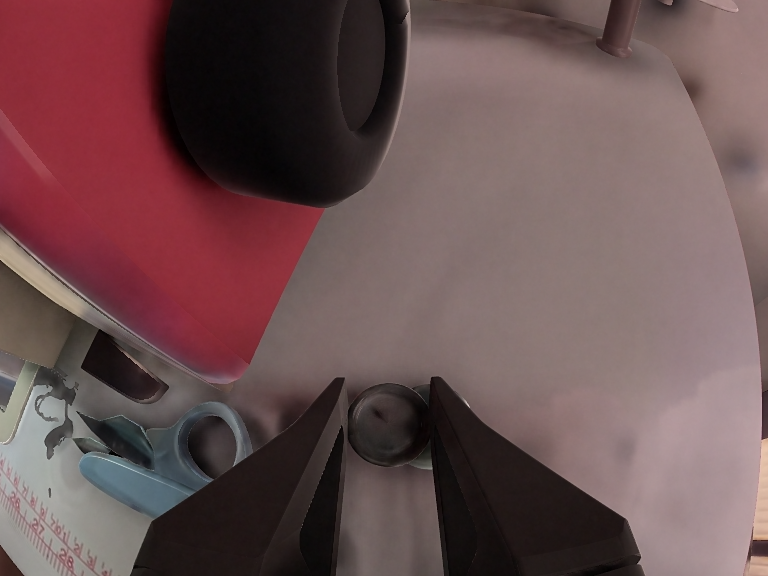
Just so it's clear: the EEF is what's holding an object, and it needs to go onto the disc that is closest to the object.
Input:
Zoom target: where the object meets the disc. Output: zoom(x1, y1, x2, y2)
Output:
zoom(220, 266, 530, 576)
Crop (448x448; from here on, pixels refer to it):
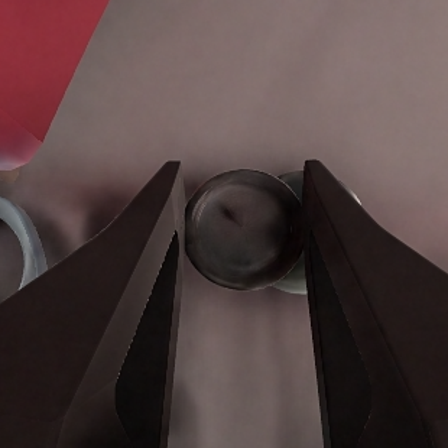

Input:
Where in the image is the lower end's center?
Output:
[243, 230]

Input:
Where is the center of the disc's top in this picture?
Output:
[304, 230]

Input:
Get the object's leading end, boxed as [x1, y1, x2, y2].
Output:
[182, 171, 305, 291]

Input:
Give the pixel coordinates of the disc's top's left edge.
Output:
[240, 232]

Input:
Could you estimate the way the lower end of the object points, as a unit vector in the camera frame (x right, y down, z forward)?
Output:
[0.02, 0.48, 0.87]

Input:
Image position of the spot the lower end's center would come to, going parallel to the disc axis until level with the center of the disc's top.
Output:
[247, 236]

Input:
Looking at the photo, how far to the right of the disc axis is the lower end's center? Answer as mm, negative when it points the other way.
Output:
-13.3

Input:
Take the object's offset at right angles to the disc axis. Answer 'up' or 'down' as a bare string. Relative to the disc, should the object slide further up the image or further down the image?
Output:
up
